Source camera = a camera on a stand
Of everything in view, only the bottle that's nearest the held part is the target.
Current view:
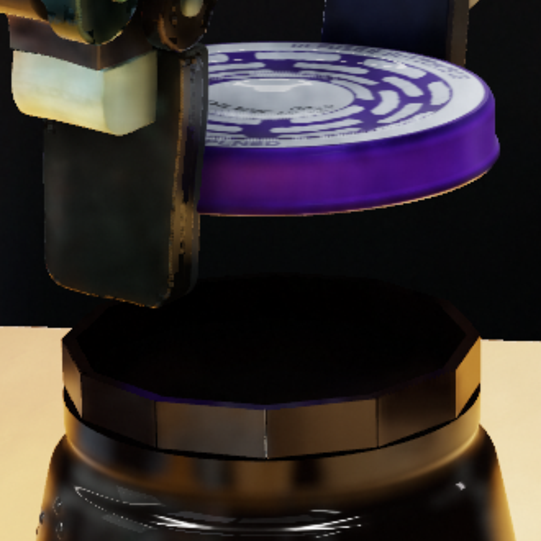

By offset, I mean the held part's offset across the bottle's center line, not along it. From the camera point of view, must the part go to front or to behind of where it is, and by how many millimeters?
To front, 20 mm

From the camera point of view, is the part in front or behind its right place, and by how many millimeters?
Behind, 20 mm

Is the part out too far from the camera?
Yes
